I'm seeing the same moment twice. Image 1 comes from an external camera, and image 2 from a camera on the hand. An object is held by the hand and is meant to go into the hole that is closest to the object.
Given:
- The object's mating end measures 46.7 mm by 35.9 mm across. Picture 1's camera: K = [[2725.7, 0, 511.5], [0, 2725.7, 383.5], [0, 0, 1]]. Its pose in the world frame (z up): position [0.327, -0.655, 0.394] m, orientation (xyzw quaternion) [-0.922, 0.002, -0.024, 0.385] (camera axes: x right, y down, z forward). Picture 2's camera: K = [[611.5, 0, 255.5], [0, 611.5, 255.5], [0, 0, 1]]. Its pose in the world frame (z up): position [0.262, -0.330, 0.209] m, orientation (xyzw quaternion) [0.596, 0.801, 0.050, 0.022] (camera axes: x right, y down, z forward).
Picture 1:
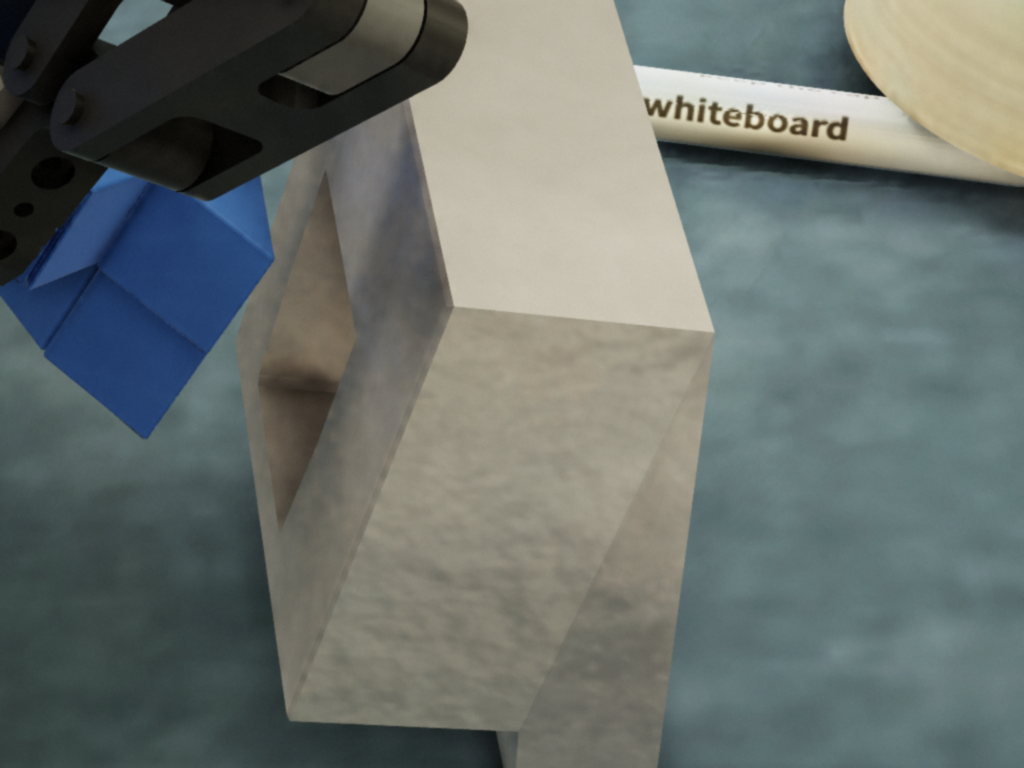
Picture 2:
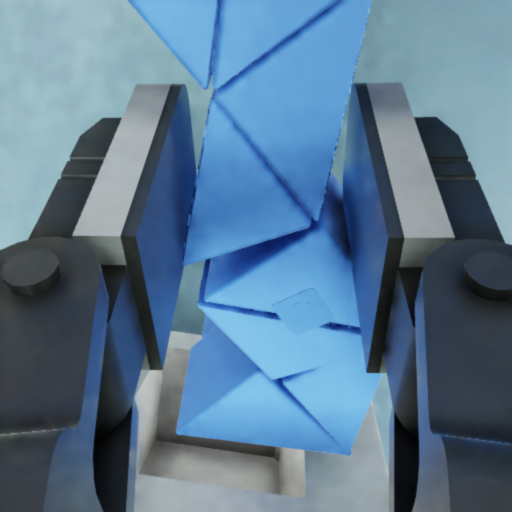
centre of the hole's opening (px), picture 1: (303, 357)
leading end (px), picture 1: (203, 286)
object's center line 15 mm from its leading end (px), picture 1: (124, 261)
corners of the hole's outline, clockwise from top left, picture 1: (325, 167), (356, 336), (280, 543), (256, 374)
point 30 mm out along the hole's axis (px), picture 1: (129, 341)
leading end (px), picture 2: (271, 361)
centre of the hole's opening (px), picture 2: (218, 409)
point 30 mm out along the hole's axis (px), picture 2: (234, 294)
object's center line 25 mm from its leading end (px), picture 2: (287, 271)
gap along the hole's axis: 17 mm
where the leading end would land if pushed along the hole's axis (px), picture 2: (260, 427)
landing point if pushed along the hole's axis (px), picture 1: (302, 296)

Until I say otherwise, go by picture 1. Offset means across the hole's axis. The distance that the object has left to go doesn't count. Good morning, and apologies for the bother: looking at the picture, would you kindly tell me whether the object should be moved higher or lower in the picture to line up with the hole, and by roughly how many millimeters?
Lower, by 10 mm

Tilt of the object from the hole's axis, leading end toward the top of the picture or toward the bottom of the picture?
down

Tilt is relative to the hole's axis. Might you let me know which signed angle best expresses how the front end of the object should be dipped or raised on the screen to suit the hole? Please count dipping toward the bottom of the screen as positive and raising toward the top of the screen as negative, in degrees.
-10.8°

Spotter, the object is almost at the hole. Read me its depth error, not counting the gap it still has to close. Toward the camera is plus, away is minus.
-4 mm

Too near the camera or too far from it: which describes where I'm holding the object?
Too far from it.

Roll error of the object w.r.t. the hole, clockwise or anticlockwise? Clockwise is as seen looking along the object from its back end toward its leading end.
anticlockwise

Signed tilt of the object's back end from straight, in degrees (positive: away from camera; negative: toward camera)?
-11.7°
